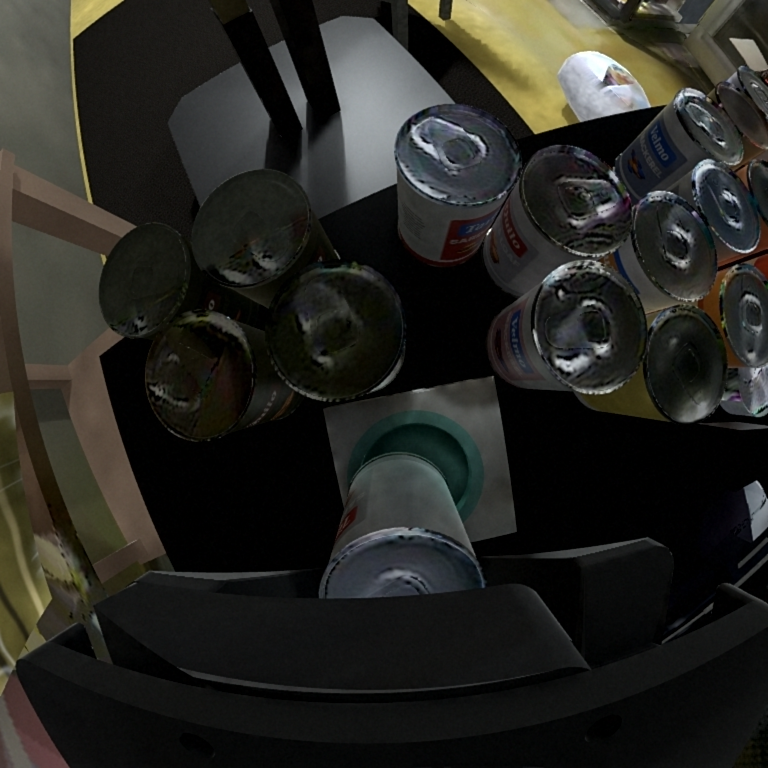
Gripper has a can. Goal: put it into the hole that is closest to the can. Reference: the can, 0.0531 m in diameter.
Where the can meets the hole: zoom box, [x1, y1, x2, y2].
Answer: [260, 320, 560, 620]
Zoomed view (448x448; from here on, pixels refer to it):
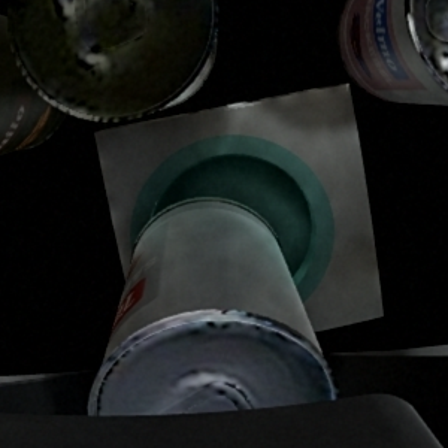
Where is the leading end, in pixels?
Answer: (207,270)
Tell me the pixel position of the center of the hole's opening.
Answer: (232,237)
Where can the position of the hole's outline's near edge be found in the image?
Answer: (230,153)
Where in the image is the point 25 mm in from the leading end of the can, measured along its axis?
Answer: (208,301)
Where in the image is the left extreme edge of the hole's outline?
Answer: (148,239)
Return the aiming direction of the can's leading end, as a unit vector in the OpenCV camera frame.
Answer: [0.02, -0.09, 1.00]
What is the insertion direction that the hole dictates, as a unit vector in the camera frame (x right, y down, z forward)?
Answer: [0.05, -0.01, 1.00]
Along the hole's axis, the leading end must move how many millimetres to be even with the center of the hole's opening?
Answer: Can't tell exactly when looking along the axis: about 0 to 16 mm. A look from the side would help.
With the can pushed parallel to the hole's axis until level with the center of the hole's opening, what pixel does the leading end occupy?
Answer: (207,266)
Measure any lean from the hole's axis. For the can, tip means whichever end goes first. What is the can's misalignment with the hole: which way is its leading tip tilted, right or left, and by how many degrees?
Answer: Left, 1.8 degrees
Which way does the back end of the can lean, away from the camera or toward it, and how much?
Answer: Away from the camera, 4.8 degrees.
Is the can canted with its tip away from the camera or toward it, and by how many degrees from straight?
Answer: Tip toward the camera, 4.8°
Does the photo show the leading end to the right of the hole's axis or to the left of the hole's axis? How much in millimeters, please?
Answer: 9 mm left
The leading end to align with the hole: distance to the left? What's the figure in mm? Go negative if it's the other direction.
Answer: -9
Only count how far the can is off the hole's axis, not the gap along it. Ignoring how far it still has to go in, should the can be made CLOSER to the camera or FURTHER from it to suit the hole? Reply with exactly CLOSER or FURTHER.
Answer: CLOSER
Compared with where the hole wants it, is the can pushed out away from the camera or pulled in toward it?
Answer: Pushed out
